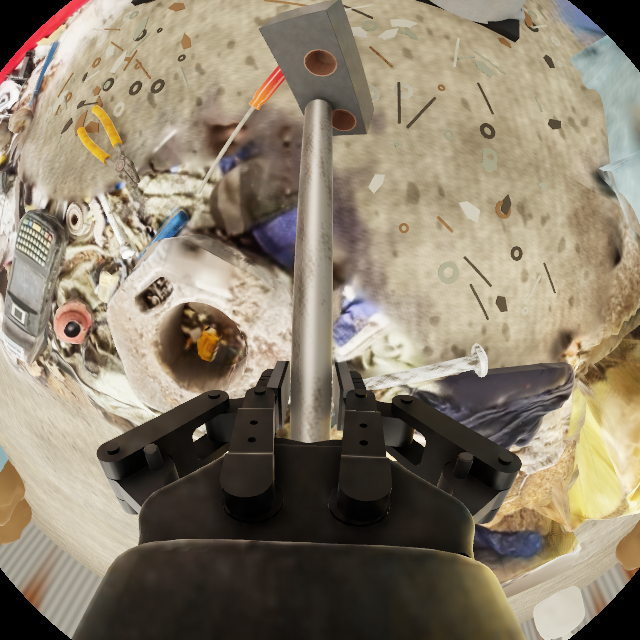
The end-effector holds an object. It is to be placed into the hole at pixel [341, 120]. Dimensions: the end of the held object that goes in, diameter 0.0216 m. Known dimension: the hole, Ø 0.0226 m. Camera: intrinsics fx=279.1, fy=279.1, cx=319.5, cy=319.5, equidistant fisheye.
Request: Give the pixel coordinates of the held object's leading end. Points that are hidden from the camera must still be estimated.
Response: (318, 108)

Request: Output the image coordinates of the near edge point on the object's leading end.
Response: (322, 99)

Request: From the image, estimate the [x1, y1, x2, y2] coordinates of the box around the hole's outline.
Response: [328, 110, 355, 130]

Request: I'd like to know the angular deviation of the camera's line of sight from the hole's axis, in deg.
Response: 38

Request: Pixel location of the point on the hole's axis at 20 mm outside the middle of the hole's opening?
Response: (336, 133)

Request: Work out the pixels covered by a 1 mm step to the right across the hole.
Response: 1.2

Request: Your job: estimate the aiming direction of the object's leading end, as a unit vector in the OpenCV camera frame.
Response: [0.02, -0.99, 0.17]

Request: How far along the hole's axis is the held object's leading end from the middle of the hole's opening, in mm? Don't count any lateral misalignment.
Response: 5.7 mm

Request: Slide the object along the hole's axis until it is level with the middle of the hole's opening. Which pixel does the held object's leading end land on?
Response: (320, 105)

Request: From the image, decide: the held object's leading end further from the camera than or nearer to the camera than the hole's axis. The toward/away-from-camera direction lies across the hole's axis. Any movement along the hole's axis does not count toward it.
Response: nearer

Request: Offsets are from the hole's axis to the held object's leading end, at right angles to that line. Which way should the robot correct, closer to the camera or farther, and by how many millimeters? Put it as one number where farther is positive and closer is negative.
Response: +7.5 mm

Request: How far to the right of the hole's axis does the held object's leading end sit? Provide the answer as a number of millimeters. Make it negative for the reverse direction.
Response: -21.8

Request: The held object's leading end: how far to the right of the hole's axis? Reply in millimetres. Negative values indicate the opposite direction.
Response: -21.8
